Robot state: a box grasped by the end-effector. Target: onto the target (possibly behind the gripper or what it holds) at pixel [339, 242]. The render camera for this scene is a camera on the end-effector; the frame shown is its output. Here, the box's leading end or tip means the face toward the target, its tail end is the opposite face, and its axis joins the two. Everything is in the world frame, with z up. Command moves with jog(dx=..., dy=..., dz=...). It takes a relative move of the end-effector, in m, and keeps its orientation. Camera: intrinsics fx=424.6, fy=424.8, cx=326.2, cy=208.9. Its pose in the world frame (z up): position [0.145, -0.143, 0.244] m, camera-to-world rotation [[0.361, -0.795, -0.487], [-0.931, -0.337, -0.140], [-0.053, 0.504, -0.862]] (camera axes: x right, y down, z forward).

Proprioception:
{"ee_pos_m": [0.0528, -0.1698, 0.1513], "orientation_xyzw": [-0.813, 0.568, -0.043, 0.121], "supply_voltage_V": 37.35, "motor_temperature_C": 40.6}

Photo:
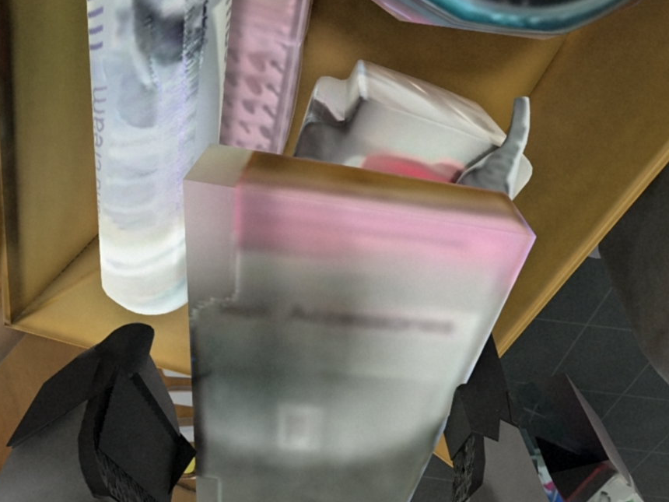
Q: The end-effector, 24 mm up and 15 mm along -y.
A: jog(dx=0.0000, dy=-0.0150, dz=0.0240)
